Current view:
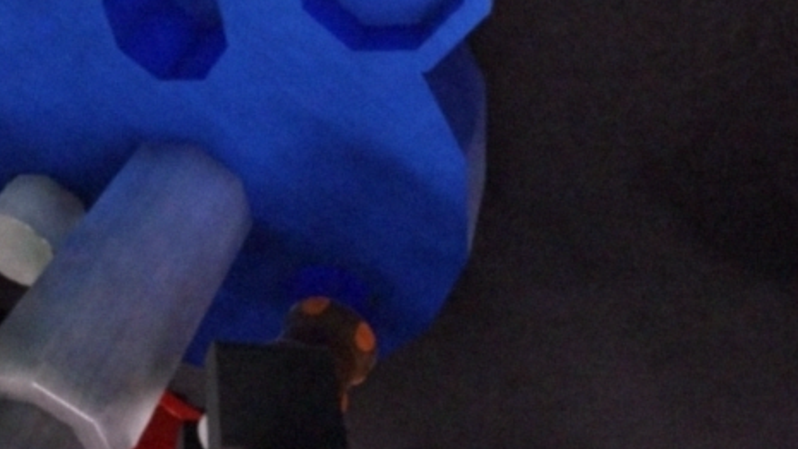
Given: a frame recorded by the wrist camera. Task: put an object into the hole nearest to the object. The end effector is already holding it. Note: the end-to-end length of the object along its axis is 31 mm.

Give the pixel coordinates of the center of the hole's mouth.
[329, 303]

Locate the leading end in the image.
[335, 332]

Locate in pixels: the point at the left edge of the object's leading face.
[293, 308]

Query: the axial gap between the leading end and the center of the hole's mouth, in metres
0.0063

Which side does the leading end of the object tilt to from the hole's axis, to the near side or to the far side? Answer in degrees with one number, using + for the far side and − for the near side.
1

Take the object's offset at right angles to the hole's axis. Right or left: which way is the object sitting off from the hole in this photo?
right

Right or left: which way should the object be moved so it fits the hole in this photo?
left

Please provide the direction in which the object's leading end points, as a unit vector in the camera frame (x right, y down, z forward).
[0.49, -0.57, 0.65]

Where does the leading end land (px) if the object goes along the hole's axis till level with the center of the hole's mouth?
[344, 308]

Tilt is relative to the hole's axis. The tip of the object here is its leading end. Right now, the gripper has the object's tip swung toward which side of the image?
Right

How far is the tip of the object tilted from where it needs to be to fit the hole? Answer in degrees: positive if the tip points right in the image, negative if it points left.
+12°

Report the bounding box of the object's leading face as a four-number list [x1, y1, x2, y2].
[292, 292, 380, 370]
